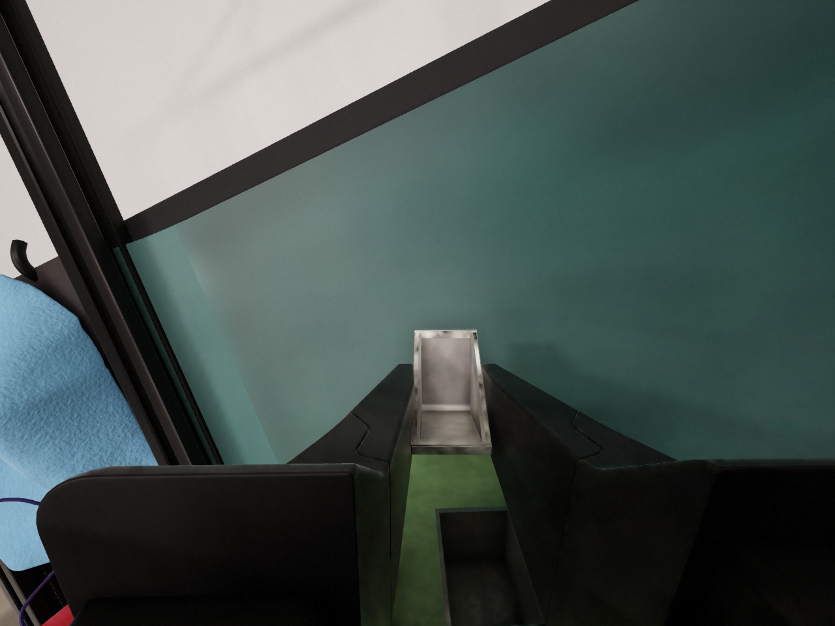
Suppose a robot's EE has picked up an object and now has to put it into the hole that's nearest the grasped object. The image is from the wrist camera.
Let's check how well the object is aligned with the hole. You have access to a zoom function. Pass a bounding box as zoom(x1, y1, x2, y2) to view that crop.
zoom(200, 176, 650, 626)
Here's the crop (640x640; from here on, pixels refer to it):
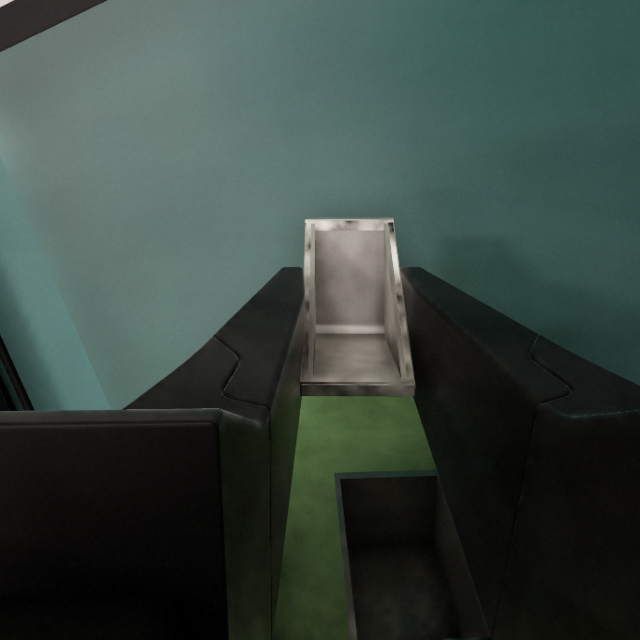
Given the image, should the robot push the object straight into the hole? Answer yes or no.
No. Swing the object's back end 12° toward the camera, pivoting on its leading end. Twist it 3° counterclockwise, as seen from its back end. Shift the object 9.3 mm right and 15.0 mm toward the camera. Then guide it straight in.
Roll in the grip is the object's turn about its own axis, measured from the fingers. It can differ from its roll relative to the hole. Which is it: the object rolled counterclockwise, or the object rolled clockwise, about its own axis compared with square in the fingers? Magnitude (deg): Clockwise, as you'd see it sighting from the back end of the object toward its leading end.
Clockwise, 4°
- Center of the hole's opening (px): (404, 545)
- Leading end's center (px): (352, 367)
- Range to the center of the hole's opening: 11.4 cm
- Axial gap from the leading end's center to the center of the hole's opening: 24.1 mm
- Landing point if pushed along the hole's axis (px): (353, 477)
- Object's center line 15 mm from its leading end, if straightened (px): (352, 293)
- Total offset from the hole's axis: 17.7 mm
